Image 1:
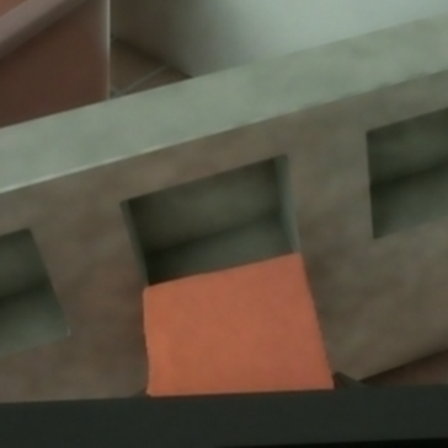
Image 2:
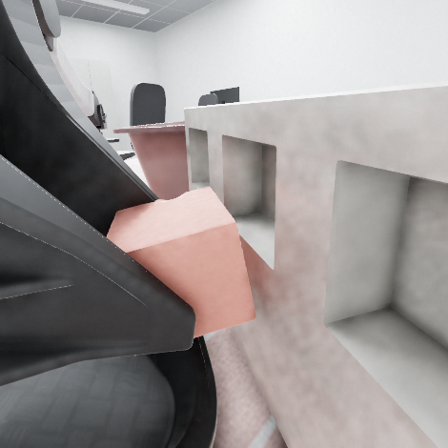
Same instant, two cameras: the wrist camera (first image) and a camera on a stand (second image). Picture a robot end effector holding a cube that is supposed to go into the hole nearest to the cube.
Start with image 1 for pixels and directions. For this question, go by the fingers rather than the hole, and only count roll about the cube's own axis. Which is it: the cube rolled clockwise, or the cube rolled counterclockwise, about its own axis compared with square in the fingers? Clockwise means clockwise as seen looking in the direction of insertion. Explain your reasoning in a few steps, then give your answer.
Across its leading end, its midline runs from (156, 321) to (305, 287)
Square in the fingers, that would run from (155, 318) to (305, 291)
So it's rolled about 5° counterclockwise
=> counterclockwise

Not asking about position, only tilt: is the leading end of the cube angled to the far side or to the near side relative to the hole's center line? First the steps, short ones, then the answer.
If it were straight, the cube would be seen about 52° from end-on
It's seen about 62° from end-on
Its tail end leans 62 - 52 = 10° to the far side, so its leading end points to the near side
=> near side

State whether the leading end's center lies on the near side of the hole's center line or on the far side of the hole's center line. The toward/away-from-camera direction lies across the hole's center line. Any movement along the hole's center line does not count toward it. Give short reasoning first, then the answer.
Image 1: leading end at (231, 304), hole at (217, 234)
Image 2: leading end at (230, 242), hole at (243, 191)
Let g be the gap along the axis, d the offset away from image 1's camera, and s the offset to the right in image 1
s ≈ -1.0 mm
In image 1 it looks 15.0 mm out along the axis: 0.73 g + 0.68 d = 15.0
In image 2 it looks 16.0 mm across the axis (down is positive): 0.95 d + 0.32 s = 16.0
Solving: g = 4.5 mm, d = 17.2 mm
=> far side

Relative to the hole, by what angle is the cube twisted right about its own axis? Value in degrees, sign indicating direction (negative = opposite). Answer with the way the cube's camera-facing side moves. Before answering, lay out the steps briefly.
Across its leading end, its midline runs from (156, 321) to (305, 287)
Matched to the hole, that would run from (156, 320) to (305, 288)
So it's rolled about 1° left
=> -1

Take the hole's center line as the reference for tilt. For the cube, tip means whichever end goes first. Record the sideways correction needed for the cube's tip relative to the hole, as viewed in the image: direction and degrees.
Left, 6°

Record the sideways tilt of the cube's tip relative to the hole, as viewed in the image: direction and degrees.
Right, 6°
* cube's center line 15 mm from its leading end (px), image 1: (242, 375)
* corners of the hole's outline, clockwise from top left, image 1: (118, 201), (287, 153), (302, 262), (151, 310)
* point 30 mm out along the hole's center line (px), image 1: (252, 360)
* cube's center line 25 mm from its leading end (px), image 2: (157, 263)
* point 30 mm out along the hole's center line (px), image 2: (148, 205)
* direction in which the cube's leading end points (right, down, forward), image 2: [0.97, -0.26, 0.05]
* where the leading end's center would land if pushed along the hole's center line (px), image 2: (243, 240)
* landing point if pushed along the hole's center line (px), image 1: (227, 287)
